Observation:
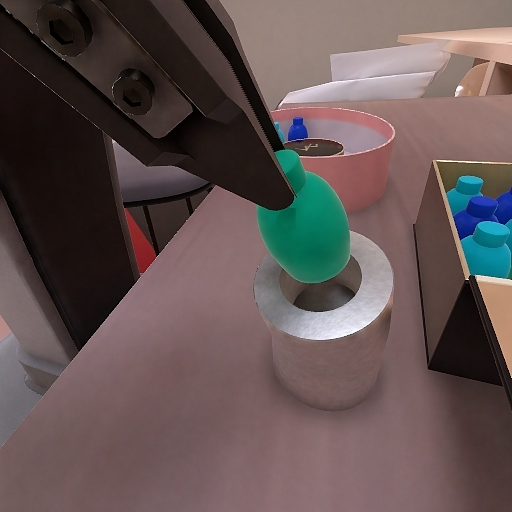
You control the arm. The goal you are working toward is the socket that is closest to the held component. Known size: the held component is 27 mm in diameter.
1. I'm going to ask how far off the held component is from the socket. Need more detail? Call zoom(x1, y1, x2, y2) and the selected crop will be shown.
zoom(250, 190, 450, 390)
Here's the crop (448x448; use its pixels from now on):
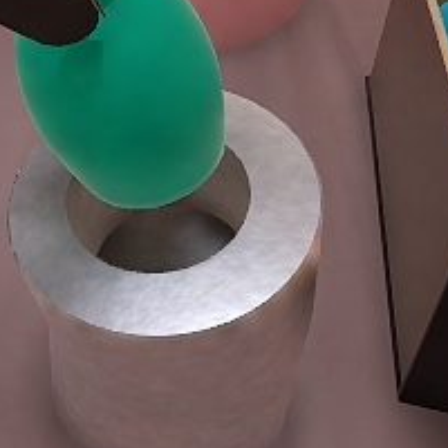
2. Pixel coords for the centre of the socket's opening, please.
(154, 192)
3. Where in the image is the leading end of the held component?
(152, 151)
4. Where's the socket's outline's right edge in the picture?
(248, 176)
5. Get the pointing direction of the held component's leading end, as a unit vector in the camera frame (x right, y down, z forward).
[0.42, 0.61, 0.67]
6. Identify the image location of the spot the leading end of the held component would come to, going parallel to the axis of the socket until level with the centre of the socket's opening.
(155, 169)
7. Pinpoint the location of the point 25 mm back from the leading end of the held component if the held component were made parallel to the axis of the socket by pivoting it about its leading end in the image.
(128, 32)
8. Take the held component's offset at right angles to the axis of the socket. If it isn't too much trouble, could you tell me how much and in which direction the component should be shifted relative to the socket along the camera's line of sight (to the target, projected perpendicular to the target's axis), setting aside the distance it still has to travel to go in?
4.7 mm toward the camera
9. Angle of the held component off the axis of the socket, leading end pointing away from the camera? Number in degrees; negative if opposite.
-1
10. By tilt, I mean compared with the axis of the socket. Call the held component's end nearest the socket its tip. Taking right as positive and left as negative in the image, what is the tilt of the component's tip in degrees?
9°
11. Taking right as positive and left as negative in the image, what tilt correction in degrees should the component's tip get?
-9°
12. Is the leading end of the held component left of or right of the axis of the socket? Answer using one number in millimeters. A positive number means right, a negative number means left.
0.9
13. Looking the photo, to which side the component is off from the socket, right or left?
Right
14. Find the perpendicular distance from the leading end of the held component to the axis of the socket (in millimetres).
4.8 mm
